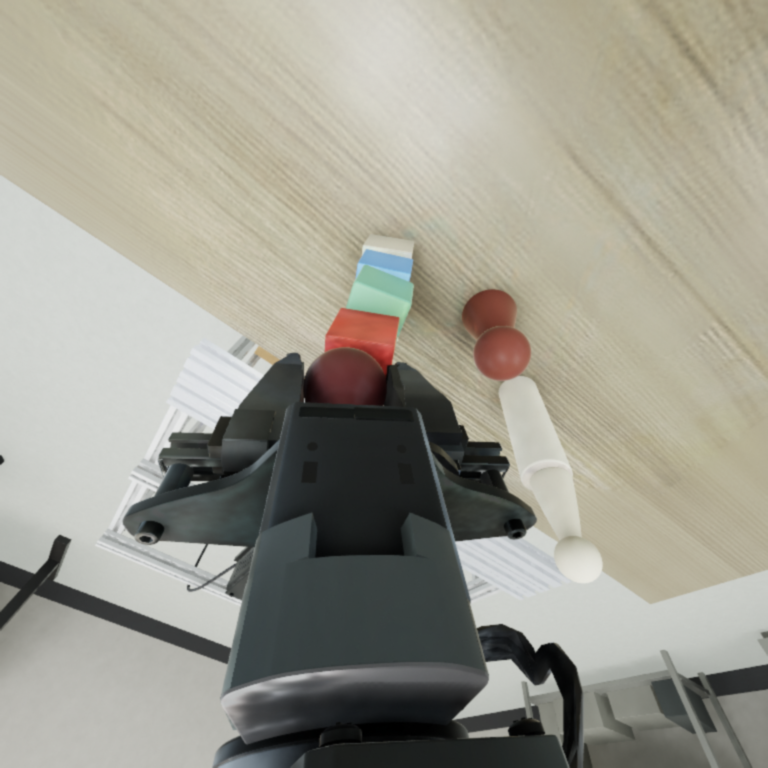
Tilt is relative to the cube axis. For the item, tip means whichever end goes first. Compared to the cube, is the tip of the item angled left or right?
Left.

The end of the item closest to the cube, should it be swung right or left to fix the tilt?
It should be swung right.

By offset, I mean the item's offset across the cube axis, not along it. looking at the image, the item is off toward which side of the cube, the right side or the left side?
the left side

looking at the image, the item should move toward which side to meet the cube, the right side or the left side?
the right side

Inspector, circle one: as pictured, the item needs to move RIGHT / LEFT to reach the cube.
Right
